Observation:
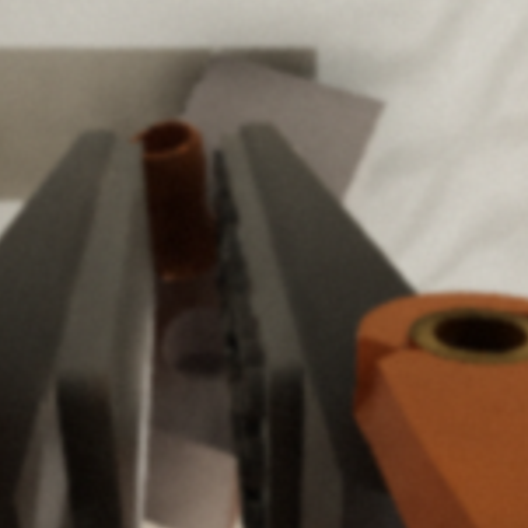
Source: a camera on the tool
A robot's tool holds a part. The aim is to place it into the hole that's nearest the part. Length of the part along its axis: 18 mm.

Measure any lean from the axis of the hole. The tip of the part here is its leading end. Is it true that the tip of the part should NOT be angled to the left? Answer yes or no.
no
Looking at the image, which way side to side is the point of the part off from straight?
Right
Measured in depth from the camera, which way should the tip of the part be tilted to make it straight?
Away from the camera
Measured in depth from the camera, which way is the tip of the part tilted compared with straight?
Toward the camera
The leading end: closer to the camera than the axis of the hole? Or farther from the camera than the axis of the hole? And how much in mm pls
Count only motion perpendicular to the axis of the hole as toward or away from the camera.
farther, 9 mm
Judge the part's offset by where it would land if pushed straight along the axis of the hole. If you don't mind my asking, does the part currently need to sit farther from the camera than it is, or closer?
closer
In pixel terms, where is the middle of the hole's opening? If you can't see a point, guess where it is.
[205, 340]
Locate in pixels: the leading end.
[188, 263]
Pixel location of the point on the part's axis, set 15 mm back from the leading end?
[168, 158]
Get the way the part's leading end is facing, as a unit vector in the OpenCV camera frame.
[0.14, 0.63, 0.76]
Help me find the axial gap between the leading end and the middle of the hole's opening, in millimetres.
4 mm
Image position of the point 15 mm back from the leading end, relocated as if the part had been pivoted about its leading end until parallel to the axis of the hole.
[187, 177]
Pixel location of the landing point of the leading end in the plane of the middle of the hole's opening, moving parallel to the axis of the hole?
[188, 281]
